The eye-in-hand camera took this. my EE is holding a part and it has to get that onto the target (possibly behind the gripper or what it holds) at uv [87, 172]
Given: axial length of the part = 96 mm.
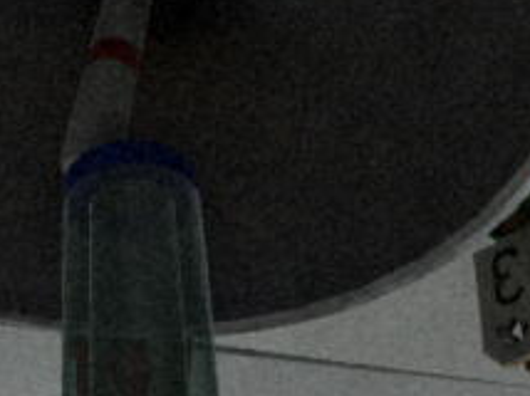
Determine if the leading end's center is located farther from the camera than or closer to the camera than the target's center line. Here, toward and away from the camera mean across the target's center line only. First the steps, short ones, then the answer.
Leading end at (131, 182), target at (87, 172)
Gap along the axis ≈ 3.0 mm
Pushed straight on, it lands at (132, 172)
Its miss has a component of 9.2 px closer to the camera
Scale that way ≈ 2.86 px/mm
Offset = 9.2 / 2.86 = 3.2 mm
So: closer
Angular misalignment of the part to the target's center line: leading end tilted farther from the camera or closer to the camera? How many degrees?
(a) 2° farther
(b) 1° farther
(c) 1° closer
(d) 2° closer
a
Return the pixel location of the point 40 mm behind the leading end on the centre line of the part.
(138, 359)
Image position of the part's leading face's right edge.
(196, 187)
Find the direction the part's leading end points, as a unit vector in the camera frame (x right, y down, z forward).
[-0.02, -0.88, 0.47]
